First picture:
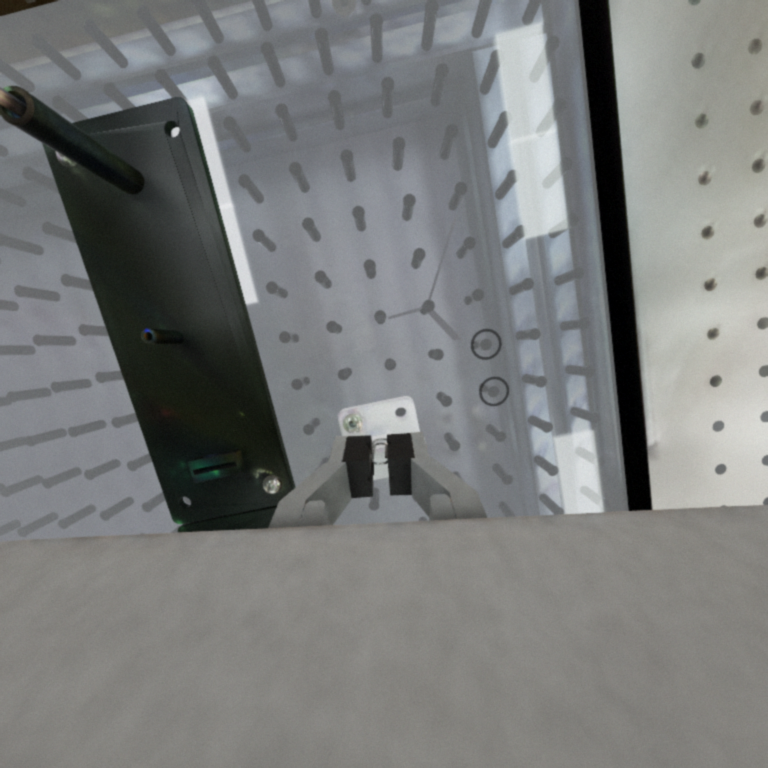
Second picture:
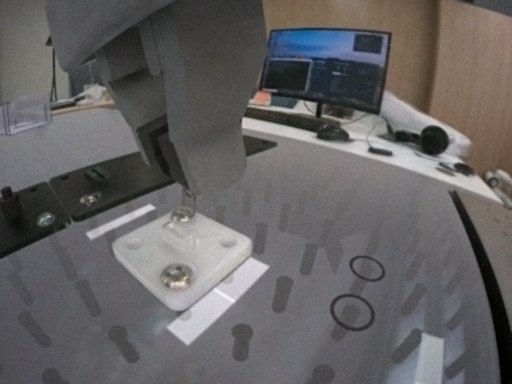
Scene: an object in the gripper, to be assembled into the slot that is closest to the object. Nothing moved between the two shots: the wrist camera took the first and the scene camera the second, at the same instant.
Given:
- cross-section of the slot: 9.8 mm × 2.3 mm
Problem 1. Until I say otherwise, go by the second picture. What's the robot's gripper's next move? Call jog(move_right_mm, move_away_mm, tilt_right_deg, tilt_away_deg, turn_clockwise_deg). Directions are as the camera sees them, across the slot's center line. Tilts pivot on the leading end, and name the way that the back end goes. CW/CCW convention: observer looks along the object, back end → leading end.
jog(-3.9, -2.2, -4, -3, -9)
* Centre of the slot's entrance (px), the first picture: (381, 445)
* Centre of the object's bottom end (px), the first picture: (381, 439)
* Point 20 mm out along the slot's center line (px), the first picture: (381, 462)
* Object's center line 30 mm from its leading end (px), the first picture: (379, 459)
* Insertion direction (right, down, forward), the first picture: [0.01, -0.14, 0.99]
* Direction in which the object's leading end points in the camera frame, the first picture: [0.02, -0.06, 1.00]
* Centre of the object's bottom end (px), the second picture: (188, 217)
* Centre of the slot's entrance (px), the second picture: (178, 228)
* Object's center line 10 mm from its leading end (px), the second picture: (189, 191)
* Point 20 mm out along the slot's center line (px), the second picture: (174, 175)
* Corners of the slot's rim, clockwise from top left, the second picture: (167, 224), (172, 222), (190, 233), (185, 235)
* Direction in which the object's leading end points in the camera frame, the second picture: [-0.14, 0.92, 0.36]
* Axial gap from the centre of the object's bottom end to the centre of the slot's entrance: 0.31 cm
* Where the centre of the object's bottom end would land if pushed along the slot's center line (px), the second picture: (189, 224)
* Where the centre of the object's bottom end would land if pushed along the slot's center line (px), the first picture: (381, 436)
